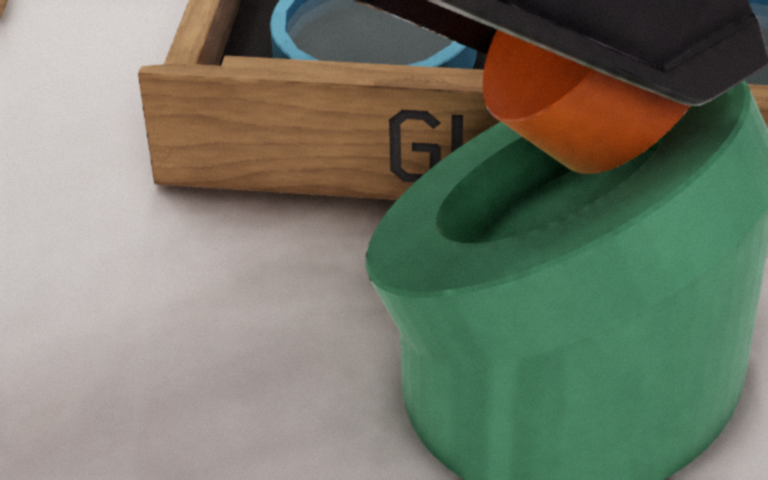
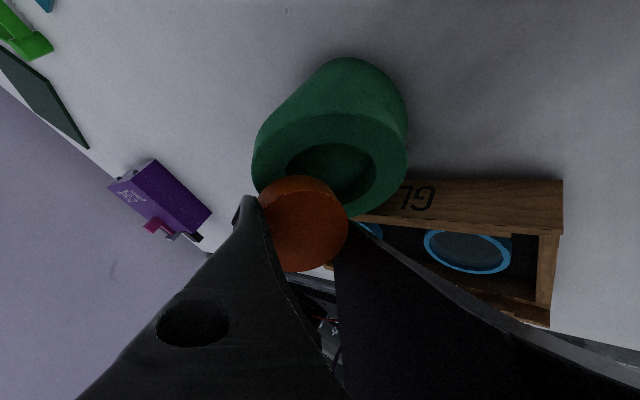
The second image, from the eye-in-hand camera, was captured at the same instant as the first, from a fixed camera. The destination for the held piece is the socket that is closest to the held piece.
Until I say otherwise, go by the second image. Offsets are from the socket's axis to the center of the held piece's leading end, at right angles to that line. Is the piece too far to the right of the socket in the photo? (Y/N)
N

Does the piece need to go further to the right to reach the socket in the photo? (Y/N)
Y

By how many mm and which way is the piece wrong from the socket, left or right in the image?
14.6 mm left

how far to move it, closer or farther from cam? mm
closer, 11.6 mm

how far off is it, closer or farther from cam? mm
farther, 11.6 mm

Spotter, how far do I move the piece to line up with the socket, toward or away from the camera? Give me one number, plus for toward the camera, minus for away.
+11.6 mm

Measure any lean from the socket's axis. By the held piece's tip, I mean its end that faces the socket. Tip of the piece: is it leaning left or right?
Left.

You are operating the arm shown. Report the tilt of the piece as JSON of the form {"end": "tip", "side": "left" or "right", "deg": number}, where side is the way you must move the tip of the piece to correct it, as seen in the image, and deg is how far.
{"end": "tip", "side": "right", "deg": 10.5}

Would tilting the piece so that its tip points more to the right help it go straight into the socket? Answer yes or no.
yes

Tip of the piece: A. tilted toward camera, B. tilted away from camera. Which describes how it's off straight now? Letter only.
B

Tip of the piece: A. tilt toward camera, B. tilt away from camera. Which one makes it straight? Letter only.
A
